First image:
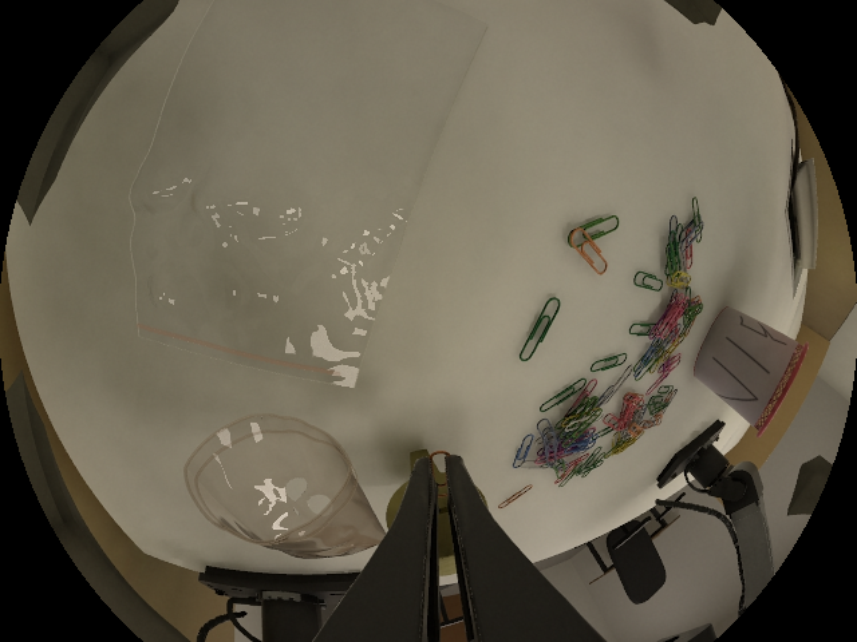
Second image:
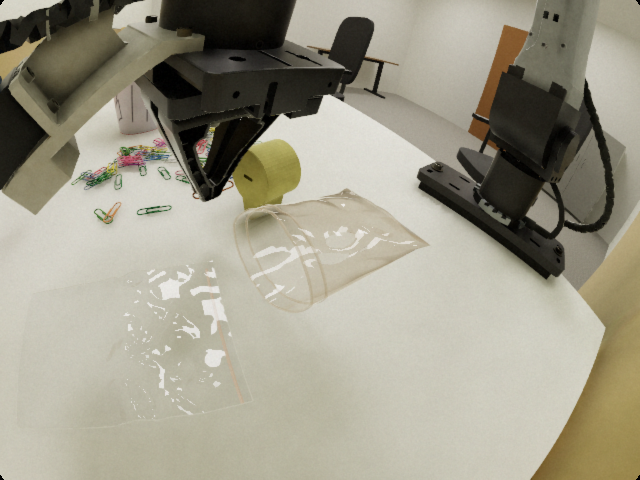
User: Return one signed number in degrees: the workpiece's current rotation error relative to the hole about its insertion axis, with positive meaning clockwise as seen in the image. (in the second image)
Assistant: 11
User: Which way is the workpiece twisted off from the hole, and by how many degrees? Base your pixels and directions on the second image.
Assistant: Clockwise, 11°
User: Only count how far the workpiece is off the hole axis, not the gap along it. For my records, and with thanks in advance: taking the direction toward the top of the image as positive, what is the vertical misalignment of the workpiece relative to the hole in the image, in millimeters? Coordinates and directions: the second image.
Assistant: +1 mm
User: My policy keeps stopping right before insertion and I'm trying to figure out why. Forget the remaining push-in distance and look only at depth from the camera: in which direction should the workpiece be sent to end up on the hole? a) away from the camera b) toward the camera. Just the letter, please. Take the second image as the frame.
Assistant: b
